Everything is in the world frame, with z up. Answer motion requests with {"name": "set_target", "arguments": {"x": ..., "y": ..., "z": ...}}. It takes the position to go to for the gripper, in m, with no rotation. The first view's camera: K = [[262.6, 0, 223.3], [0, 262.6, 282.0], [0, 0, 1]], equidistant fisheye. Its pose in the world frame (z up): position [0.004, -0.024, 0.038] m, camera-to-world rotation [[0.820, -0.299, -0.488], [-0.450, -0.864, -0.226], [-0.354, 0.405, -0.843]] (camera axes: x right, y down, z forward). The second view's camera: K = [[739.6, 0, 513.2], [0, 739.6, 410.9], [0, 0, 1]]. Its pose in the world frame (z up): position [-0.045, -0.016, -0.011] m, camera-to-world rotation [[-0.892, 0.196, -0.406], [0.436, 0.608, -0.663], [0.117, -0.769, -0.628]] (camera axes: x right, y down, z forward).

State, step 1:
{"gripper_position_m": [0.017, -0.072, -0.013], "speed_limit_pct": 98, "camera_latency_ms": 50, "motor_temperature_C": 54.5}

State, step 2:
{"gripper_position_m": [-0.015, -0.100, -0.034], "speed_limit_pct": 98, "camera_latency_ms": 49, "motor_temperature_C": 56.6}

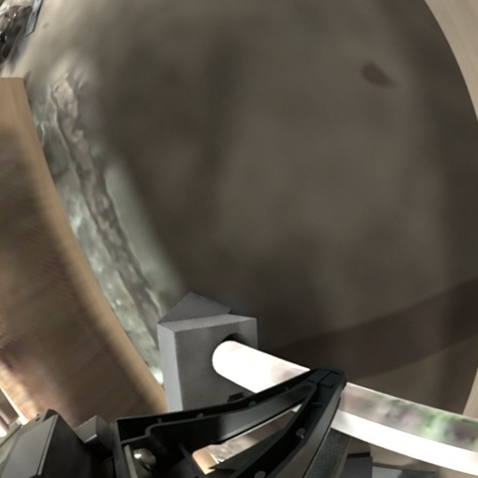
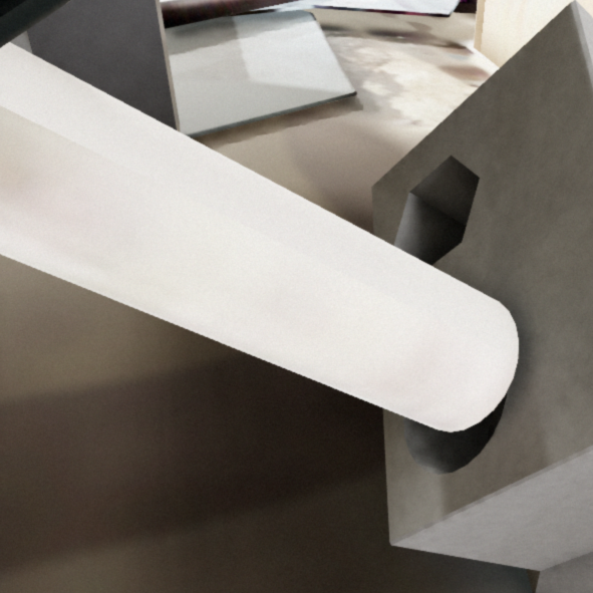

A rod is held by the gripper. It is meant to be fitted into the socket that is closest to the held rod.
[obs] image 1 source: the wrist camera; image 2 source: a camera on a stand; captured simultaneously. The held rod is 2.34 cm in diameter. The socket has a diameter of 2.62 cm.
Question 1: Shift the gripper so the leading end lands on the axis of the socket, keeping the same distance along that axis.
{"name": "set_target", "arguments": {"x": -0.011, "y": -0.101, "z": -0.040}}
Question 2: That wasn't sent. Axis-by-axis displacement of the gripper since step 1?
[-0.032, -0.028, -0.021]
